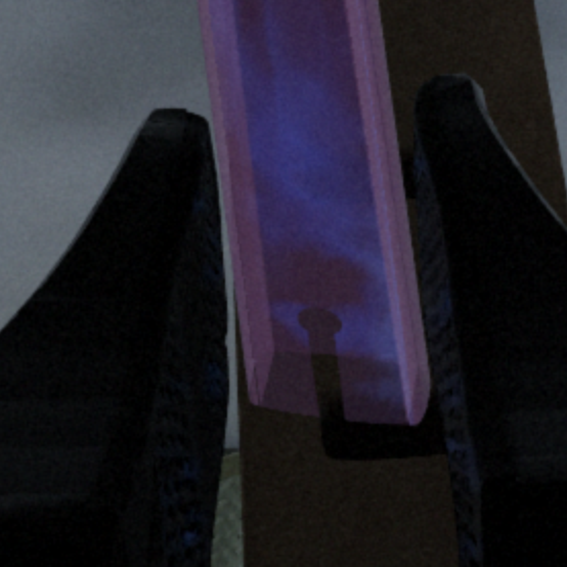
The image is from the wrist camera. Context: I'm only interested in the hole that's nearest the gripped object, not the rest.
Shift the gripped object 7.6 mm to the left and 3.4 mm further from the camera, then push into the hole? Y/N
No. That move goes the wrong way. Tilt the gripped object's tail end 6° nearer to the camera, pivoting on its leading end. Turn it 14° anticlockwise, as seen from its tail end. Shift the gripped object 7.6 mm to the right and 3.4 mm further from the camera. Then slide it straight in.
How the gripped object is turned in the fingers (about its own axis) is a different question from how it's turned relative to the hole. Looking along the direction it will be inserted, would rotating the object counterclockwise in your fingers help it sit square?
Yes
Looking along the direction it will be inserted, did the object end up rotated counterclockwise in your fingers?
No
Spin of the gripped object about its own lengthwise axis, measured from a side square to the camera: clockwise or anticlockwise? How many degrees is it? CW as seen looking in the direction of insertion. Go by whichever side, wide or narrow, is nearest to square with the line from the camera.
17° clockwise
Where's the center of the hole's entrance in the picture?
(413, 416)
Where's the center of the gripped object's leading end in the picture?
(339, 387)
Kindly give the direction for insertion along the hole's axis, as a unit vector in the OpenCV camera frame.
[0.08, 0.61, 0.79]
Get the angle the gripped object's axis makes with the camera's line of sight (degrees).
33
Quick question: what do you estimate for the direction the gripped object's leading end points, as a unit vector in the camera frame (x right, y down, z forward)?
[0.08, 0.69, 0.72]
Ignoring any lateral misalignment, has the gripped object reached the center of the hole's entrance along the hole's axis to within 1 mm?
no
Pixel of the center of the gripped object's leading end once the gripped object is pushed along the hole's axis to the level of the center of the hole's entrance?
(349, 452)
